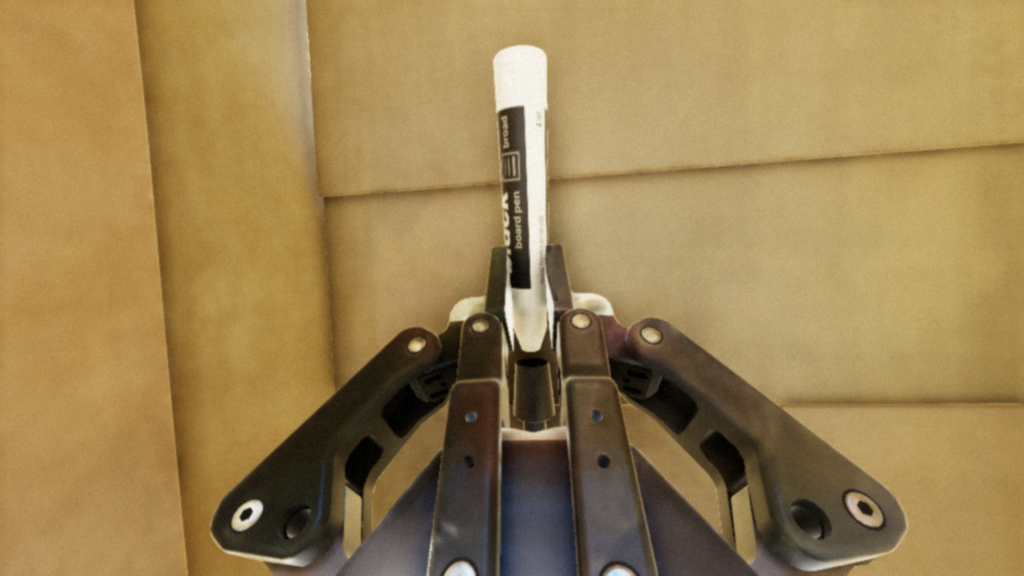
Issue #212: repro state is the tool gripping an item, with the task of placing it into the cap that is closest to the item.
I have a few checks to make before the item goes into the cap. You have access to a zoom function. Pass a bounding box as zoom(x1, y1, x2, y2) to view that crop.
zoom(380, 240, 570, 430)
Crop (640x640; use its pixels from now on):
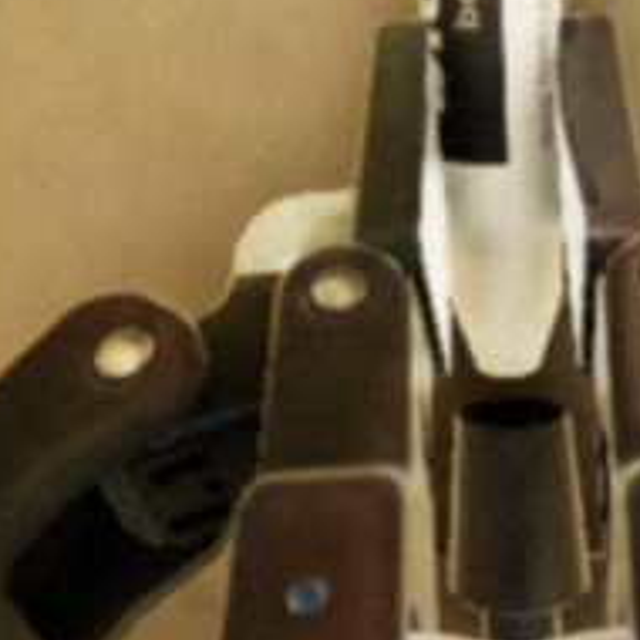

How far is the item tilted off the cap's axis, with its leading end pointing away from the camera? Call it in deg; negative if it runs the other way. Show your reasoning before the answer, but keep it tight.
If it were straight, the item would be seen about 77° from end-on
It's seen about 65° from end-on
Its back end leans 77 - 65 = 12° nearer to the camera, so its leading end points further from the camera
Final answer: 12

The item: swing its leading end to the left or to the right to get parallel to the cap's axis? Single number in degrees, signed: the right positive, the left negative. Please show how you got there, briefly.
Leading end at (508, 363)
30 mm back along its center line: (499, 135)
If it were straight, that would be at (498, 129)
The difference has a component of 0.7 px to the right
At about 8.07 px/mm, that's 0.7 / 8.07 = 0.1 mm
Its back end leans asin(0.1 / 30) = 0° that way
Final answer: 0
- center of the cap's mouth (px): (512, 414)
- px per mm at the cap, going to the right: 7.6
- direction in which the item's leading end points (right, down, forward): [0.05, 0.97, 0.25]
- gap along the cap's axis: 7.6 mm
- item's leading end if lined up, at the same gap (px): (509, 357)
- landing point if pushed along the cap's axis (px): (510, 422)
